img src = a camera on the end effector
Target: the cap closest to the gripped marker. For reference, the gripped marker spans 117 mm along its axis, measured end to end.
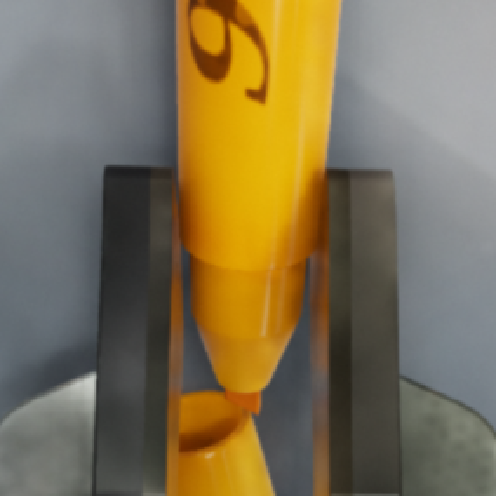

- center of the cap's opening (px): (193, 422)
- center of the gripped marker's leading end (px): (246, 409)
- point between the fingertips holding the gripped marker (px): (249, 206)
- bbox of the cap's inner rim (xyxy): [144, 394, 242, 452]
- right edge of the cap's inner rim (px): (241, 410)
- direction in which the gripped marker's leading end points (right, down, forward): [-0.05, 0.78, 0.62]
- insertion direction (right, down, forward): [0.17, 0.81, 0.56]
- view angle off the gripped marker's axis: 52°
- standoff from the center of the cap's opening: 2.4 mm
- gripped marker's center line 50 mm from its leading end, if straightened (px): (159, 35)
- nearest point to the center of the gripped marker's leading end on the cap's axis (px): (189, 408)
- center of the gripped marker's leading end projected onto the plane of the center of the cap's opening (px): (249, 423)
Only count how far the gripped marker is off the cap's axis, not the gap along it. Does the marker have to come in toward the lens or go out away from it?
out
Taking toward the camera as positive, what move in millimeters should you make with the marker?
-3.8 mm
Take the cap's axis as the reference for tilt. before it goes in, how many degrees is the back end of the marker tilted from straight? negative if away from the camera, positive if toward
+6°
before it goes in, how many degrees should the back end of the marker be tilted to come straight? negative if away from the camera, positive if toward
-6°
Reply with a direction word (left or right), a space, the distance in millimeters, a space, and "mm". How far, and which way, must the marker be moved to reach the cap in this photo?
left 7.4 mm
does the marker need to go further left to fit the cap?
yes
